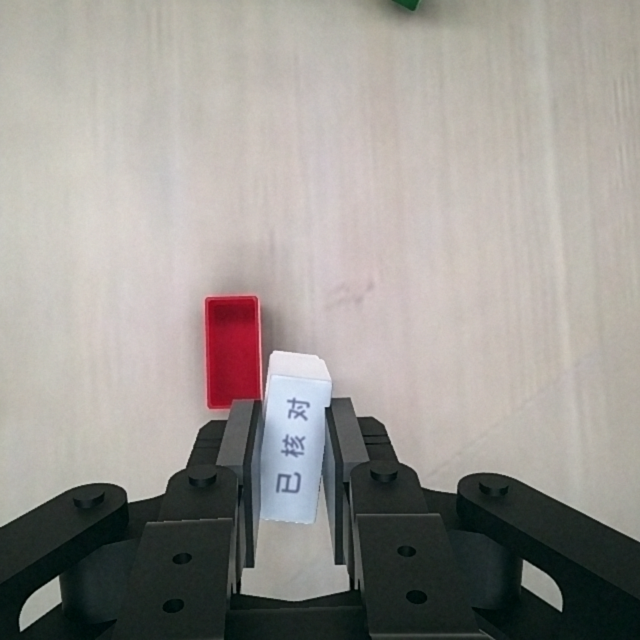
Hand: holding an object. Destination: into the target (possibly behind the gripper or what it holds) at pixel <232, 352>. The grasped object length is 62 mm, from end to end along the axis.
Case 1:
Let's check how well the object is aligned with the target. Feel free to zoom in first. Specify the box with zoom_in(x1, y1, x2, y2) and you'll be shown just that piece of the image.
zoom_in(100, 260, 420, 580)
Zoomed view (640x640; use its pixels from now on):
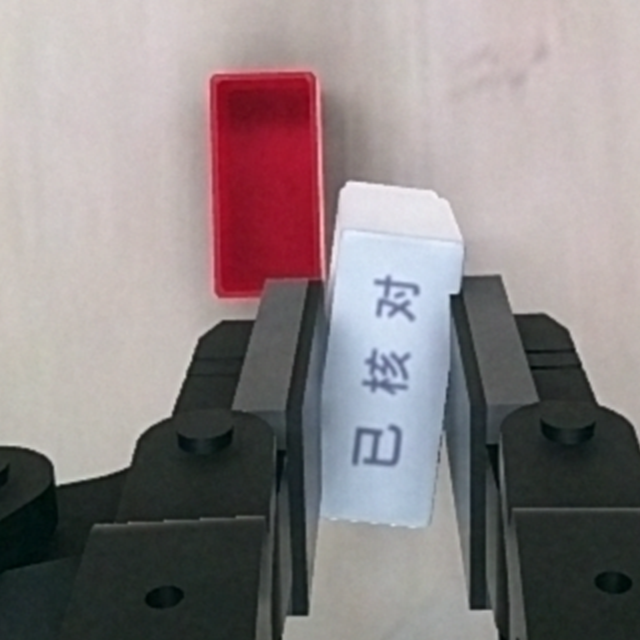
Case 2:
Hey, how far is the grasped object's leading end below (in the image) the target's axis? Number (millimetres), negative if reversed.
17.3
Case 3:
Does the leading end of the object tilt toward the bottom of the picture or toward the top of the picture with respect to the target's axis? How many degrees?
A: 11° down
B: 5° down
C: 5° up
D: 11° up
C
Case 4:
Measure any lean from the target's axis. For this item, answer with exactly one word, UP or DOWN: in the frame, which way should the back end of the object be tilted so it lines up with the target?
UP
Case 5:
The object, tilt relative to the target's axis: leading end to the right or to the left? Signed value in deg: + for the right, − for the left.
0
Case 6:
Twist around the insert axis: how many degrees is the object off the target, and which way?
9°, clockwise
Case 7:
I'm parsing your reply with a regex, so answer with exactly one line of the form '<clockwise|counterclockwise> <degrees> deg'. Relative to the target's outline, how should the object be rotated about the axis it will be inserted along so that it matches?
counterclockwise 9 deg
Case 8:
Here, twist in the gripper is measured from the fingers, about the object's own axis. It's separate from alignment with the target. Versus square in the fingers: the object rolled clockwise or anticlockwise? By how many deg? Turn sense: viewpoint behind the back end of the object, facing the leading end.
clockwise, 8°
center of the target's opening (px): (265, 184)
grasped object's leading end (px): (378, 291)
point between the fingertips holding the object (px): (386, 375)
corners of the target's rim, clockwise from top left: (214, 79), (310, 76), (316, 289), (220, 293)
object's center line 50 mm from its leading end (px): (383, 357)
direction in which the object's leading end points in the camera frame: [-0.06, -0.03, 1.00]
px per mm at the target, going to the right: 6.1
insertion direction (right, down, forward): [-0.06, 0.05, 1.00]
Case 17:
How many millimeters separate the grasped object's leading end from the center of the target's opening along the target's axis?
Hard to tell when looking along the axis: probably 0 to 7 mm. A side view would settle it.
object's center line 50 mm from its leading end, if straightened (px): (383, 322)
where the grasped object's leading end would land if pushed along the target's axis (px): (378, 289)
